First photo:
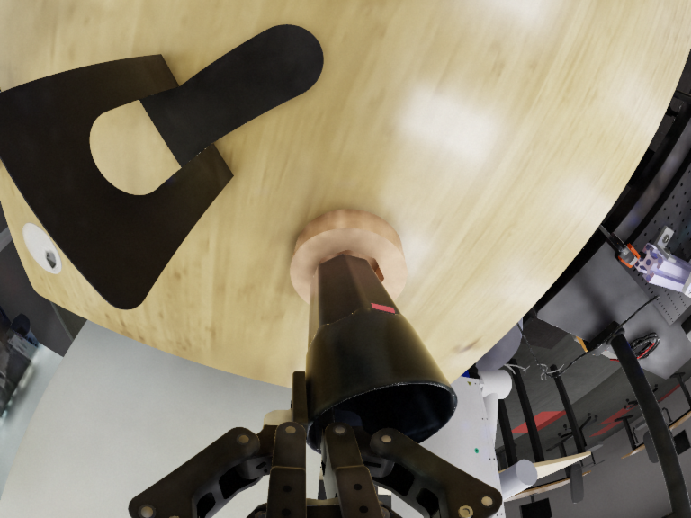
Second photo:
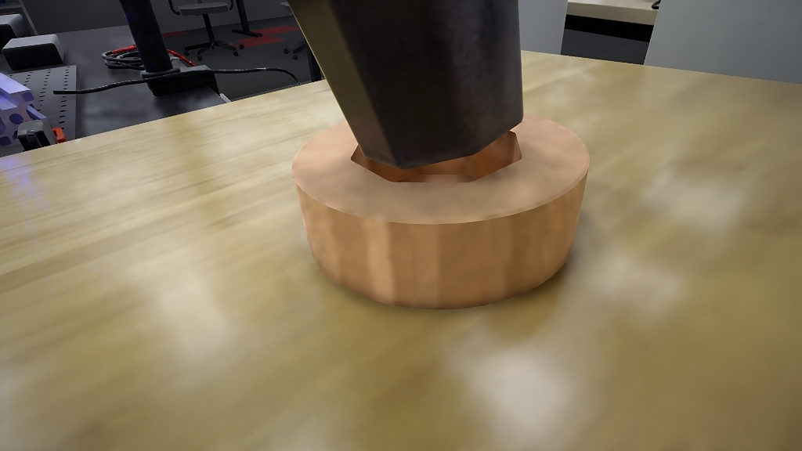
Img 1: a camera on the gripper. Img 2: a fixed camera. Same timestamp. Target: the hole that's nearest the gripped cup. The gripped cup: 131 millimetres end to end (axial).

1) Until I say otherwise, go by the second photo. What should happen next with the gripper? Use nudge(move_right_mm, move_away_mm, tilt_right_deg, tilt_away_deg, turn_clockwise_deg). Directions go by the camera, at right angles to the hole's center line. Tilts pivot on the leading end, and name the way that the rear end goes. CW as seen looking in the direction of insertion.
nudge(-2.1, 4.8, 13, 3, 0)
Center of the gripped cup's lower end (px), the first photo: [343, 281]
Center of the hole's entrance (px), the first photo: [348, 278]
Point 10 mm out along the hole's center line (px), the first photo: [348, 286]
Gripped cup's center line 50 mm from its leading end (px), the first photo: [354, 322]
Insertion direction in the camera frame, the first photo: [0.02, -0.62, 0.78]
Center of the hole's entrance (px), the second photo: [435, 145]
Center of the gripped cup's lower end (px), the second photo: [441, 128]
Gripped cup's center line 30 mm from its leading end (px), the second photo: [416, 32]
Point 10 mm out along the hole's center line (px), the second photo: [435, 117]
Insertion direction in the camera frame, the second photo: [0.06, 0.84, 0.54]
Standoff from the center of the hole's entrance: 7.8 mm
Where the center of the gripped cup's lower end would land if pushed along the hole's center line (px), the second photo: [442, 150]
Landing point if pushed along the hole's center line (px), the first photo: [343, 275]
